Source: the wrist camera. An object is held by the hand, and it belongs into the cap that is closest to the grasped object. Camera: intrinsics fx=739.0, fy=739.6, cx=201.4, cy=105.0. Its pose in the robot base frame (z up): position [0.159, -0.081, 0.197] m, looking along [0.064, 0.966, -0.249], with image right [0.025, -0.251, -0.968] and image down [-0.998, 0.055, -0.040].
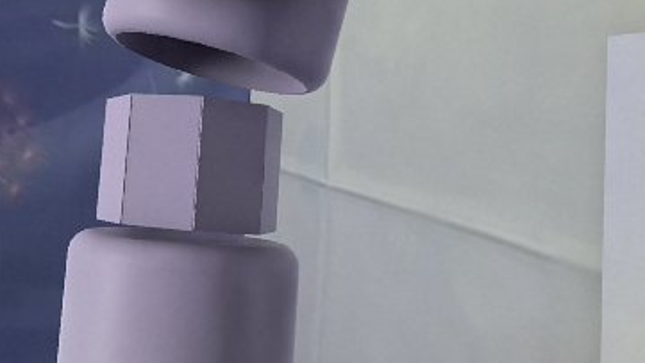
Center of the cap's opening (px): (210, 64)
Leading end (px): (195, 106)
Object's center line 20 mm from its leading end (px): (179, 320)
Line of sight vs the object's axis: 84°
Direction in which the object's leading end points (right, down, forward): [0.08, -0.99, 0.11]
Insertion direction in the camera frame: [0.27, -0.96, 0.10]
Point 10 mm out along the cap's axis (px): (181, 168)
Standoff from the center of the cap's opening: 3.9 mm
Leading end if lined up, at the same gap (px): (199, 104)
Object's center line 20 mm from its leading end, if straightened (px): (137, 312)
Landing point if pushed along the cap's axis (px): (206, 67)
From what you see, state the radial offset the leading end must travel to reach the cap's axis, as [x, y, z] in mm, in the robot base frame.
[0.0, -2.6, 0.3]
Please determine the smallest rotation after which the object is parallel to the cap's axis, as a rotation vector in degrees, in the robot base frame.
[-1, 11, -3]
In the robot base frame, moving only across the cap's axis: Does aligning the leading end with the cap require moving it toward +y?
No
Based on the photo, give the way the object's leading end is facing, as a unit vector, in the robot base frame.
[1.00, 0.03, -0.06]
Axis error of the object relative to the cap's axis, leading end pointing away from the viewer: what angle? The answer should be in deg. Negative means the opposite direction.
1
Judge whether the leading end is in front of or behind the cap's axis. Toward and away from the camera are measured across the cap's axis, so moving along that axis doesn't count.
Behind
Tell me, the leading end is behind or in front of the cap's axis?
Behind
